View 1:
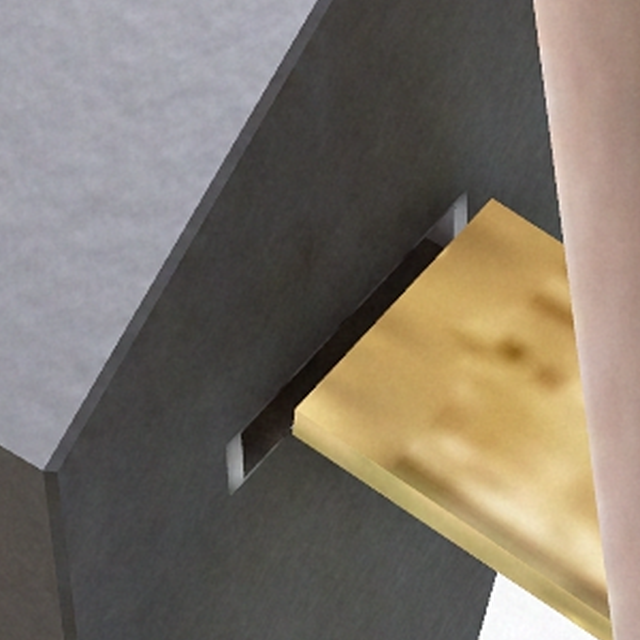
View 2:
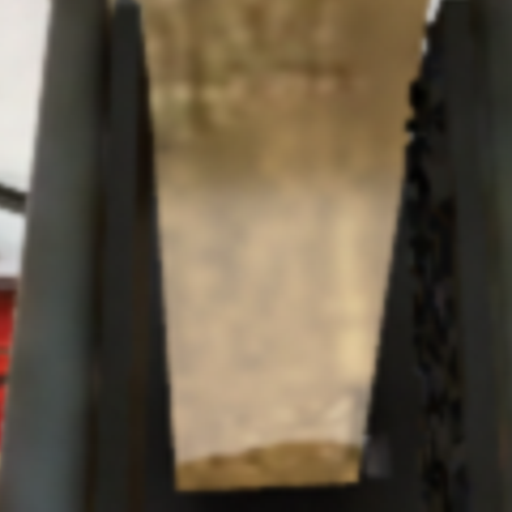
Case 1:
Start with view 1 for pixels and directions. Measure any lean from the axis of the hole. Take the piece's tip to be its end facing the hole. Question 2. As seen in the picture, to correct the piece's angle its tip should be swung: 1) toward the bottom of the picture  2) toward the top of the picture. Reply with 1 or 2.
1
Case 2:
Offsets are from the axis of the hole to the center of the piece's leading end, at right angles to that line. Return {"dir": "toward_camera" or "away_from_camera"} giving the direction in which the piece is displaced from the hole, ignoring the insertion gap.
{"dir": "toward_camera"}
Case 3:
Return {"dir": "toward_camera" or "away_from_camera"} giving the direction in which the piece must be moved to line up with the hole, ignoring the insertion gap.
{"dir": "away_from_camera"}
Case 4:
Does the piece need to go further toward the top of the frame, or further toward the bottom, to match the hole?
Further toward the bottom
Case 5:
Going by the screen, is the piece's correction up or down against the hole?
The correction is down on the screen.
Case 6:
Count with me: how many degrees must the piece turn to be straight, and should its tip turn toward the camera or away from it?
6 degrees, away from the camera.
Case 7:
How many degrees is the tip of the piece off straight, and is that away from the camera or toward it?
6°, toward the camera
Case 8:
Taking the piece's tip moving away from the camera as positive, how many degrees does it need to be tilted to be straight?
6°
